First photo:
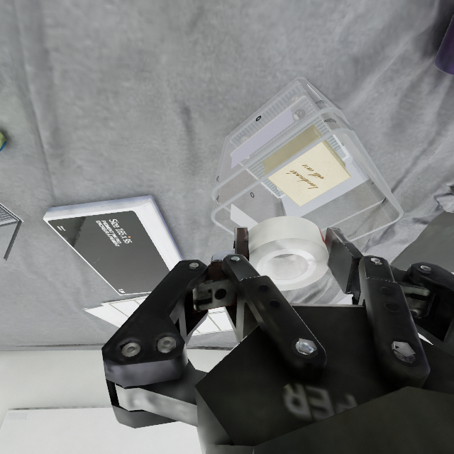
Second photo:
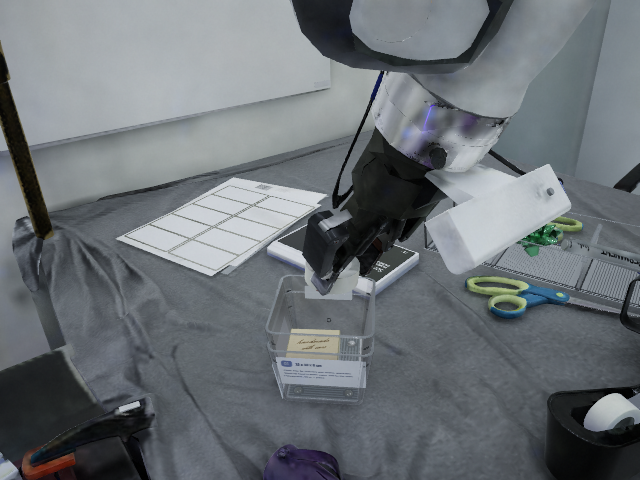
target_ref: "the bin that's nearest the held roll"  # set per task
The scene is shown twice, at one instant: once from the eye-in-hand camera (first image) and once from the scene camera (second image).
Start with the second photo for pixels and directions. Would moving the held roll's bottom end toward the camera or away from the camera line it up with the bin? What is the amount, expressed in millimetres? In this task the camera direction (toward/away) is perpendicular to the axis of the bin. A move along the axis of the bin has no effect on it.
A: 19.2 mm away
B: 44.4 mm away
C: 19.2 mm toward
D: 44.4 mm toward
C
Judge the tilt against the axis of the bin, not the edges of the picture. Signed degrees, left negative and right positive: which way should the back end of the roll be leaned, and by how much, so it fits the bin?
-5°
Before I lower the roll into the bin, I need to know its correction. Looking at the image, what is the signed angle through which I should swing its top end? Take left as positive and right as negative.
5°
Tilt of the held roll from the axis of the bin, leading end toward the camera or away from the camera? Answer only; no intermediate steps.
Away
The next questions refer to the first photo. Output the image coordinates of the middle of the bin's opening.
(307, 217)
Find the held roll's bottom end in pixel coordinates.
(282, 244)
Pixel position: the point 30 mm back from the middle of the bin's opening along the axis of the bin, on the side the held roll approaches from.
(318, 253)
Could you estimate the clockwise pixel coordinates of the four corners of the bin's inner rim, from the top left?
(209, 216), (343, 127), (402, 217), (287, 268)
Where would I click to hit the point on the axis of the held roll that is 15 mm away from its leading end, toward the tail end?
(285, 262)
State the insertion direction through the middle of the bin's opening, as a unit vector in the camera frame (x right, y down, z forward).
[-0.03, -0.77, 0.64]
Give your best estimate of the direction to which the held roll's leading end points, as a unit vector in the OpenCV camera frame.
[0.01, -0.71, 0.71]
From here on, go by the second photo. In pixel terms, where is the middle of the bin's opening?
(323, 303)
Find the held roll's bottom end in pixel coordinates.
(331, 278)
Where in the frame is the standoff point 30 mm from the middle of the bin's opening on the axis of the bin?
(322, 277)
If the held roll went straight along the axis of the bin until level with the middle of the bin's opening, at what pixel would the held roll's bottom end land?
(331, 291)
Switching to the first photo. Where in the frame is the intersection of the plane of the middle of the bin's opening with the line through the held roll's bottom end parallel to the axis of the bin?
(278, 226)
